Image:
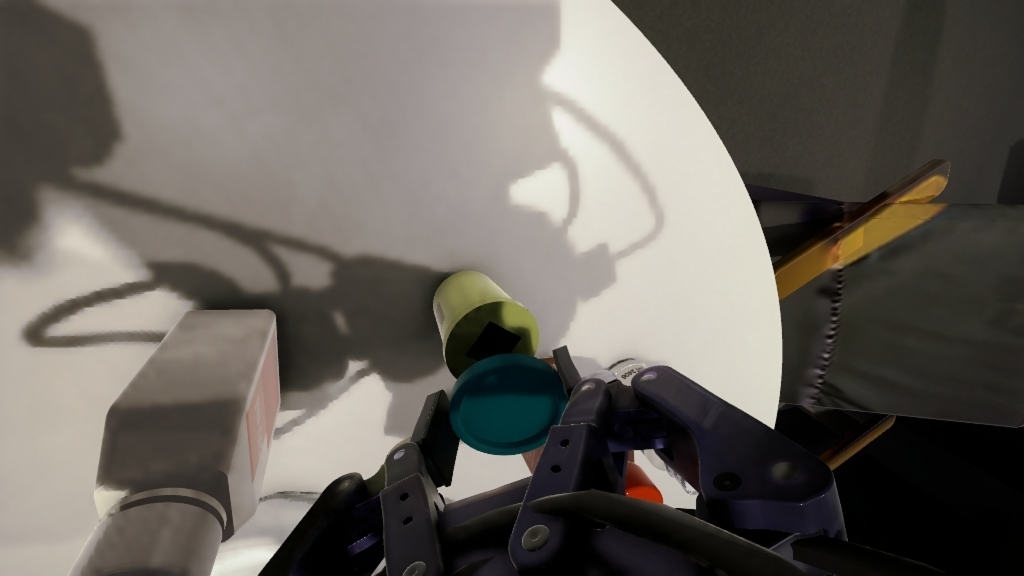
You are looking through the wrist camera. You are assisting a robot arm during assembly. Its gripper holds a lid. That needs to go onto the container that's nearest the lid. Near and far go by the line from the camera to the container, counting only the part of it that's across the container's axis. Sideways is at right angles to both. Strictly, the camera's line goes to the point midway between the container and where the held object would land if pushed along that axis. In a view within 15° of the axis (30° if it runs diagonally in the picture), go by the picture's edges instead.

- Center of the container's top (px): [494, 346]
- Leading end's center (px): [508, 401]
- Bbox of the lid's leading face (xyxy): [449, 353, 565, 443]
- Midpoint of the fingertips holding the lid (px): [505, 384]
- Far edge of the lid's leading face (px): [529, 438]
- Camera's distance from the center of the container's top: 18.6 cm
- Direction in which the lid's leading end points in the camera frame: [-0.10, -0.45, 0.89]
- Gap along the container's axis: 20 mm
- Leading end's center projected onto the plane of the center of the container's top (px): [493, 375]
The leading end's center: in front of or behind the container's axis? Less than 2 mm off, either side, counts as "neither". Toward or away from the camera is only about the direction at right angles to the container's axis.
Behind
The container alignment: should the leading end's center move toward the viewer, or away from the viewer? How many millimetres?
Toward, 14 mm
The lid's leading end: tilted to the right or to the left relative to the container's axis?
Right
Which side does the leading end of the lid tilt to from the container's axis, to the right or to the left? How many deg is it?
Right, 15.0°
